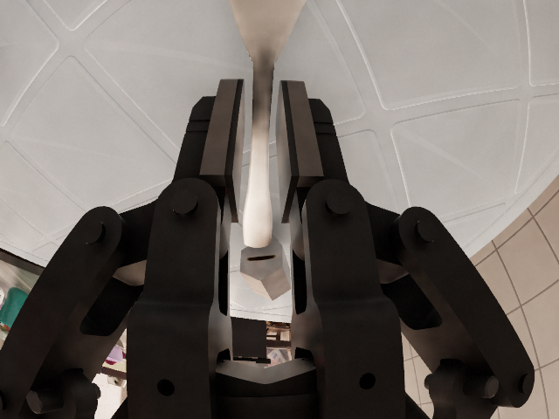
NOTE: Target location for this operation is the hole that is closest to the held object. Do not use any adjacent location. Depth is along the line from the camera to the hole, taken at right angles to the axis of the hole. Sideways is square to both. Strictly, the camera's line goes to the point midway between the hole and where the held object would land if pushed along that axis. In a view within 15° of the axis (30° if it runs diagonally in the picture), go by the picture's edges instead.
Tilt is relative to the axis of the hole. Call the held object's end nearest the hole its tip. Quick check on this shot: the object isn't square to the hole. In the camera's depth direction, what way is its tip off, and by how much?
Away from the camera, 13.5°
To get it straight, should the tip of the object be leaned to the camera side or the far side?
Lean it 13.5° to the camera side.
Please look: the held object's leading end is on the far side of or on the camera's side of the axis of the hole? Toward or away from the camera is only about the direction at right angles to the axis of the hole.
Far side
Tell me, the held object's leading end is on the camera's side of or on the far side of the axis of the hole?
Far side
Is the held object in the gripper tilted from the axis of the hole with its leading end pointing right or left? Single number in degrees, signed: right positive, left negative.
-9.4
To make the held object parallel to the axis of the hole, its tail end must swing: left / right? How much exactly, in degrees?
9.4° left
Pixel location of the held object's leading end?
x=257, y=247
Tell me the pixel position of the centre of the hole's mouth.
x=261, y=258
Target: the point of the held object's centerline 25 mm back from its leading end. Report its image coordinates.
x=256, y=228
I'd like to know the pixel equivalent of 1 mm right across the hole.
1.5
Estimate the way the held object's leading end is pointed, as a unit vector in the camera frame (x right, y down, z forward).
[-0.07, 0.55, 0.84]
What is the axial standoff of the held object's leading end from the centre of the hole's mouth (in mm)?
7.7
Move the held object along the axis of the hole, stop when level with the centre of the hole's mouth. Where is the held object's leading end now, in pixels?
x=260, y=253
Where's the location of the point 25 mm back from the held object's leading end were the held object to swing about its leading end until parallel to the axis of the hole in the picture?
x=246, y=223
